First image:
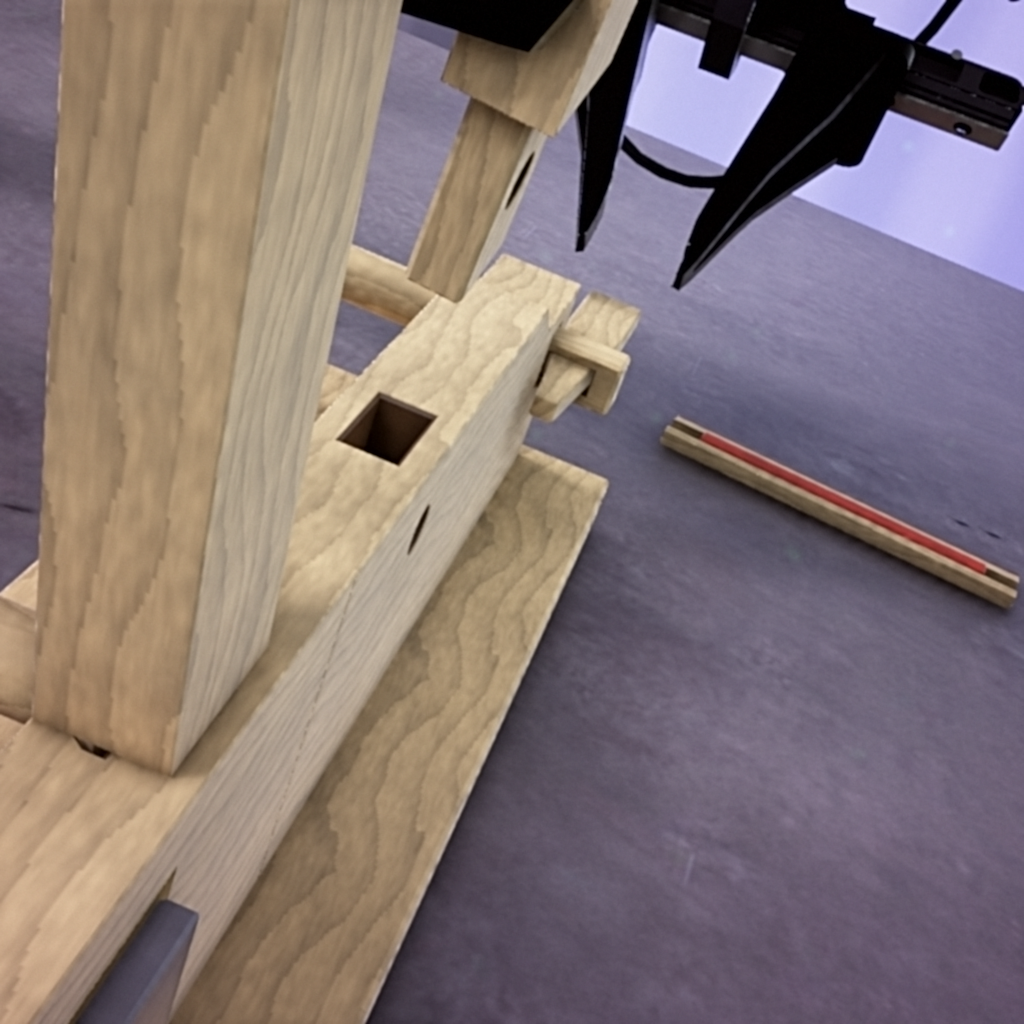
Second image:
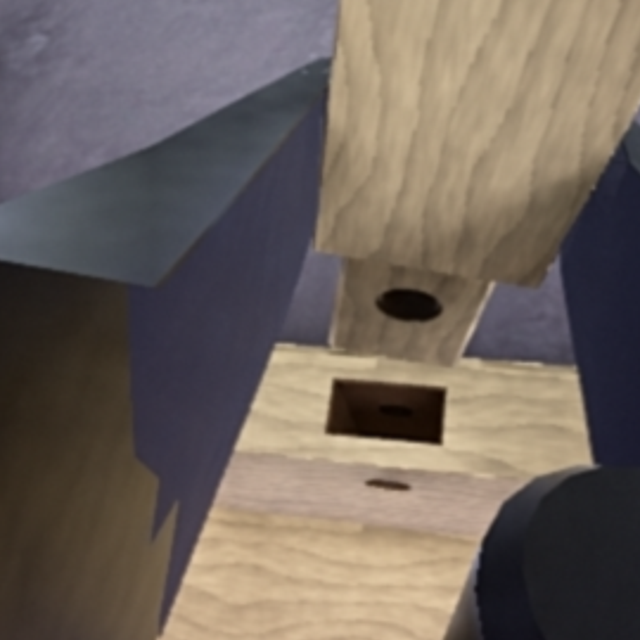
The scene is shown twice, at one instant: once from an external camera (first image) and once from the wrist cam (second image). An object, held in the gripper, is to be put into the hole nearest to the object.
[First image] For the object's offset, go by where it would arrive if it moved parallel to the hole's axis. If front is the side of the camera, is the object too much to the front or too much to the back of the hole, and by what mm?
Too much to the front, 5.1 mm.

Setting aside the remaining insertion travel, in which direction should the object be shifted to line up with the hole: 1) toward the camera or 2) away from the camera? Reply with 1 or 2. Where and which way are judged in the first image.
2

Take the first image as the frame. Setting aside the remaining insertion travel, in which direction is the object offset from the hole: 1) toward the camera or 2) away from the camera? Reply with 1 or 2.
1

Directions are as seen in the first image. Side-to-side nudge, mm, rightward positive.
-1.8 mm

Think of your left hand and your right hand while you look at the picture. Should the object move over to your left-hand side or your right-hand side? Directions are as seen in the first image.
It should move over to the left-hand side.

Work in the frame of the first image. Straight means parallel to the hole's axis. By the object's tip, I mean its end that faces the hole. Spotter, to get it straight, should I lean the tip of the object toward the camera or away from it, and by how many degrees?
Toward the camera, 13°

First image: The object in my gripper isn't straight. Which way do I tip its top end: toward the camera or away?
Away from the camera.

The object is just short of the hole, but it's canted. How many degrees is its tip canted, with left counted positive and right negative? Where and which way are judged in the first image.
+3°

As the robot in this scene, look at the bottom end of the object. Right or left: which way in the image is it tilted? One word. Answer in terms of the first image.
left
